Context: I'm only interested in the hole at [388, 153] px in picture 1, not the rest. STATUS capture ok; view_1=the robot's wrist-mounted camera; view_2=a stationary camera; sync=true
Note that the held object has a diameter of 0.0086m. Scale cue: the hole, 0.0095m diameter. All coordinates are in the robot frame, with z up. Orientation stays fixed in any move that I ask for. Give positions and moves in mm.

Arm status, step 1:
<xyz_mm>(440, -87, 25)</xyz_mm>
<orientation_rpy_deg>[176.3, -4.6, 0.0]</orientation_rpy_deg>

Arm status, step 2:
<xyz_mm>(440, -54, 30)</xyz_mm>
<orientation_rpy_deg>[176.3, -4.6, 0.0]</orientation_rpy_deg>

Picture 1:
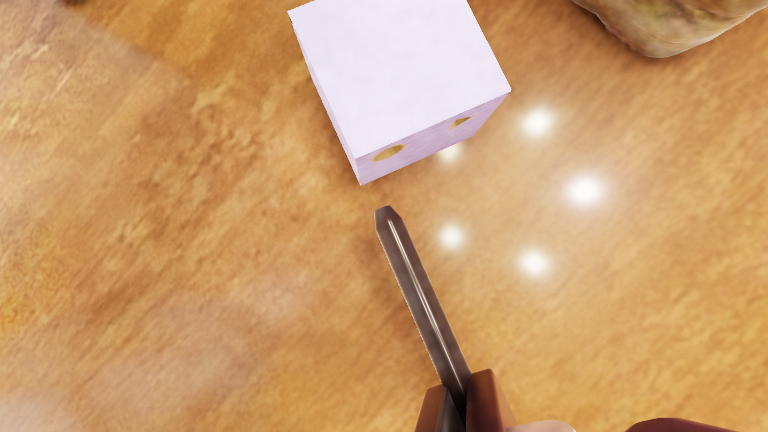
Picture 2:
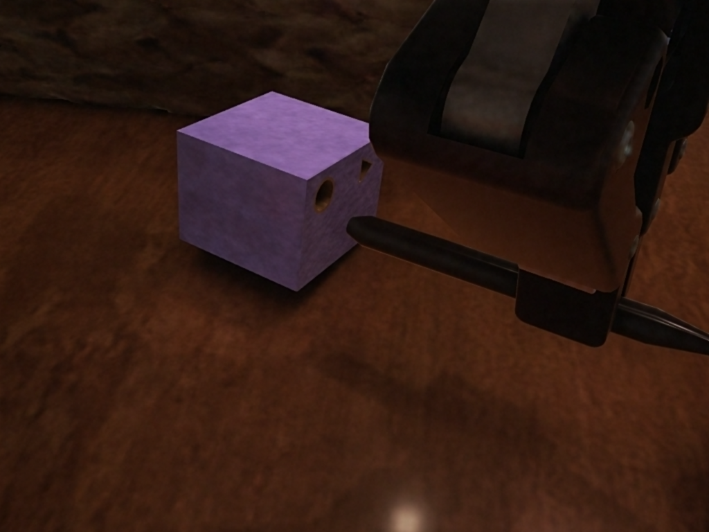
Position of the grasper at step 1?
(440, -87, 25)
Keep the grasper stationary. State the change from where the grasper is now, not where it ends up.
(0, 0, 0)
